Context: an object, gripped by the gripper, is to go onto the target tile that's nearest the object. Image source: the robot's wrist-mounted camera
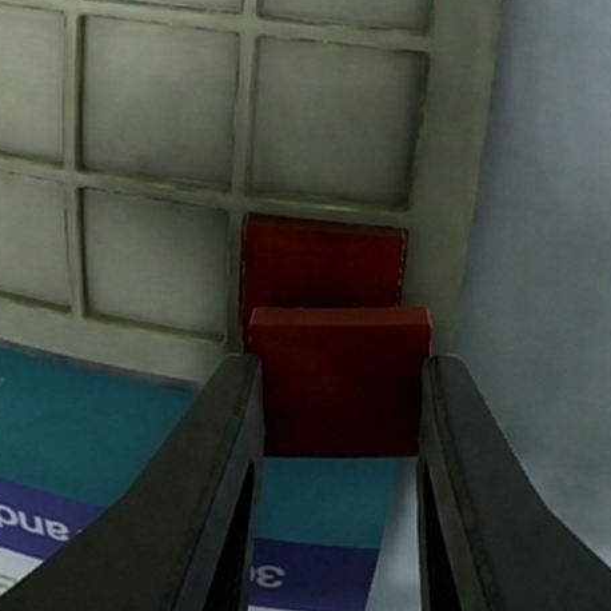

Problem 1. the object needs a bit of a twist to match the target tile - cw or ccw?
cw

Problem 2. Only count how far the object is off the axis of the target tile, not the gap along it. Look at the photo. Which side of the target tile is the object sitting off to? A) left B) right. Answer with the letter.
B

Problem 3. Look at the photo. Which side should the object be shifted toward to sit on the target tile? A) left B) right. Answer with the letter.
A

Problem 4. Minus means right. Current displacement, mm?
-4 mm

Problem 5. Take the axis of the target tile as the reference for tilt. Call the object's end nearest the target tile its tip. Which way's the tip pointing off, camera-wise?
Away from the camera.

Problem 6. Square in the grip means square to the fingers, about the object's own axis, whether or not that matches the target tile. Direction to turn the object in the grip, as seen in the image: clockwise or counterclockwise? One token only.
clockwise

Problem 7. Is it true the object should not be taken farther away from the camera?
Yes
